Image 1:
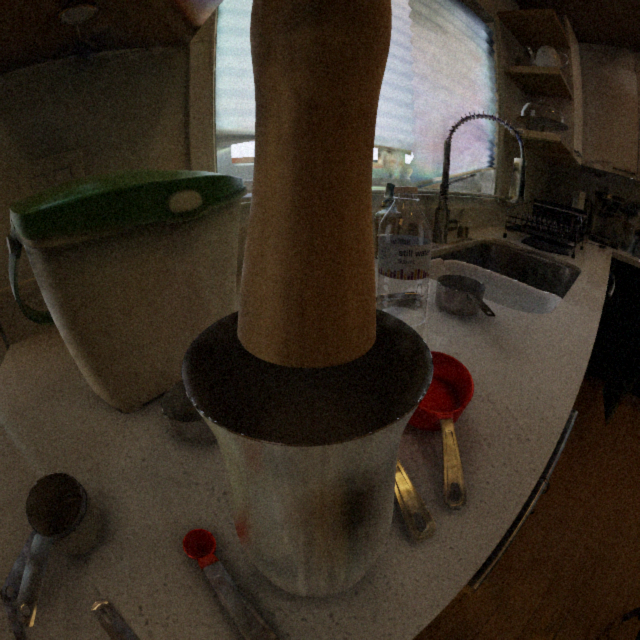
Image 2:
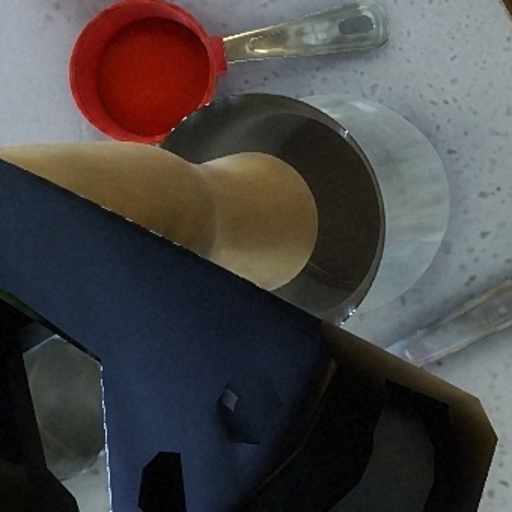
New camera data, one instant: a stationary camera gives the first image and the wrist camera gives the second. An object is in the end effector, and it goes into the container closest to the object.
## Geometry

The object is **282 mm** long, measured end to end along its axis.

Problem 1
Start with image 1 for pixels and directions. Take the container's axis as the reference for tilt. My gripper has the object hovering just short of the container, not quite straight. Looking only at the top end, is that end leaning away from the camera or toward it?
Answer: Away from the camera.
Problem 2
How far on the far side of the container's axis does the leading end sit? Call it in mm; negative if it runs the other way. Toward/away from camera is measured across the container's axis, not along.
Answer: 0.2
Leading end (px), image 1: (306, 334)
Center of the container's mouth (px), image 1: (306, 350)
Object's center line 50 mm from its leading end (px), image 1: (312, 165)
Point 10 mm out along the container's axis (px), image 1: (306, 322)
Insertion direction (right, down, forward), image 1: [0.00, 0.89, 0.46]
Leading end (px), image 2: (252, 221)
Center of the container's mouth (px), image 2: (258, 221)
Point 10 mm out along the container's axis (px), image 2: (249, 223)
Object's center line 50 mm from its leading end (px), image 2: (193, 223)
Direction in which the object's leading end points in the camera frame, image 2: [0.37, 0.14, 0.92]
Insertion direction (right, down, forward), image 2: [0.32, 0.09, 0.94]
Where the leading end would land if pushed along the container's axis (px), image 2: (257, 220)
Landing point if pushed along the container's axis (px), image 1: (307, 349)
